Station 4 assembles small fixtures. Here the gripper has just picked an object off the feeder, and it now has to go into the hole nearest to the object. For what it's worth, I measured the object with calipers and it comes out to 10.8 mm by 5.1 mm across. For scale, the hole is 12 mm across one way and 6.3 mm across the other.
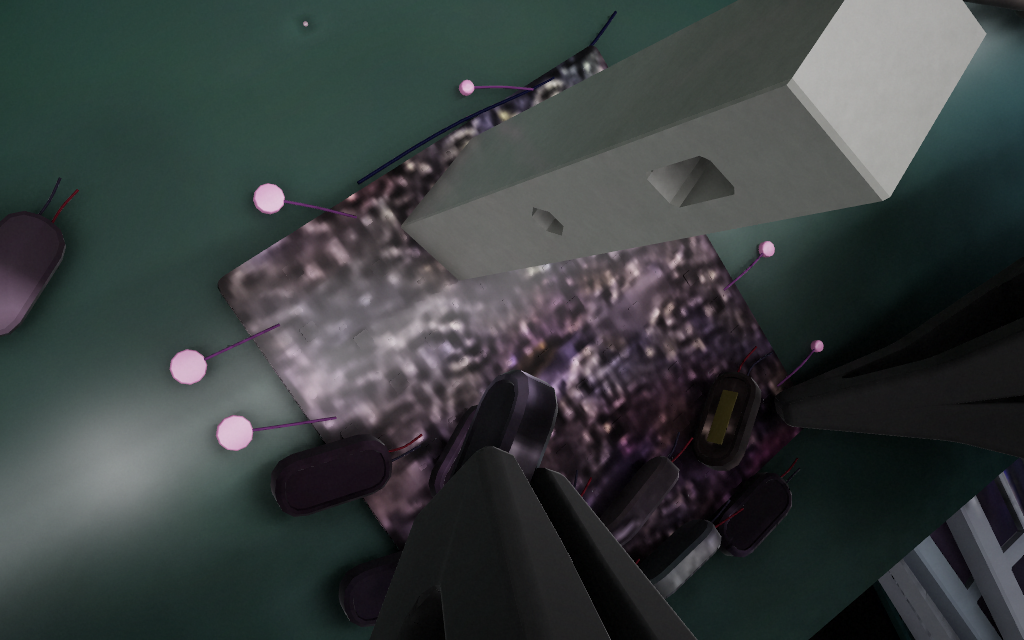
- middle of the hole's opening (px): [688, 183]
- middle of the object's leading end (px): [530, 375]
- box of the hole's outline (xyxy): [641, 154, 739, 208]
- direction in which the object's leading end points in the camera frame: [0.36, -0.92, 0.17]
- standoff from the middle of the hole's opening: 29.5 mm
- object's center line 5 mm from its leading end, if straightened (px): [504, 412]
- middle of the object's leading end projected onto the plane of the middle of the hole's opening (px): [666, 181]
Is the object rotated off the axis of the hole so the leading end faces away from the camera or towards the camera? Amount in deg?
towards, 9°
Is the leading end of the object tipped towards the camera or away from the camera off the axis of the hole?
towards
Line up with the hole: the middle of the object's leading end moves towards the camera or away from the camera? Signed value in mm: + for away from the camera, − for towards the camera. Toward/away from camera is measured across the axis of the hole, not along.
-2.5
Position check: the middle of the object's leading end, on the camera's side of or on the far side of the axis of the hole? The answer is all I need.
far side
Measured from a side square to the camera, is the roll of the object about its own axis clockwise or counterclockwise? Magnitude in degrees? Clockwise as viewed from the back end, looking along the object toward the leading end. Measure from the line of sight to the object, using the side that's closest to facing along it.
clockwise, 26°
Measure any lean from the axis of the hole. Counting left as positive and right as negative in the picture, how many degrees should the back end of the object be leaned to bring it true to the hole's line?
14°
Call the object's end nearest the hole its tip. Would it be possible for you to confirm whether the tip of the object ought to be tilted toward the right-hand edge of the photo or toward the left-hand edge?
It ought to be tilted toward the right-hand edge.
